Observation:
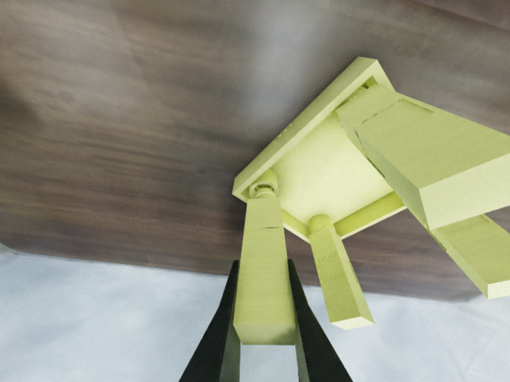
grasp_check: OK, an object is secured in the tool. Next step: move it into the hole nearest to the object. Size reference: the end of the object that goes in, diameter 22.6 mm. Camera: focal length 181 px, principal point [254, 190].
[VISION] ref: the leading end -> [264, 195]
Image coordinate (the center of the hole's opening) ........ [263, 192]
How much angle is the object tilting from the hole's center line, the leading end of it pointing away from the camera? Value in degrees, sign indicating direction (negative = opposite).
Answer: 5
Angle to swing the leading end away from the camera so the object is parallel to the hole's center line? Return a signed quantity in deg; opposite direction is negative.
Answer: -5
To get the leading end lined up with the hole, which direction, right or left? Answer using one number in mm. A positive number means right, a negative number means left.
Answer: -0.9
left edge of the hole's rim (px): [252, 193]
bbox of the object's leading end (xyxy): [255, 187, 274, 202]
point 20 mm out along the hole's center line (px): [264, 205]
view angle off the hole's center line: 40°
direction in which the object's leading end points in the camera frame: [0.04, -0.57, 0.82]
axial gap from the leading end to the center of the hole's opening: 4.0 mm
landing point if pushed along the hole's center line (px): [264, 192]
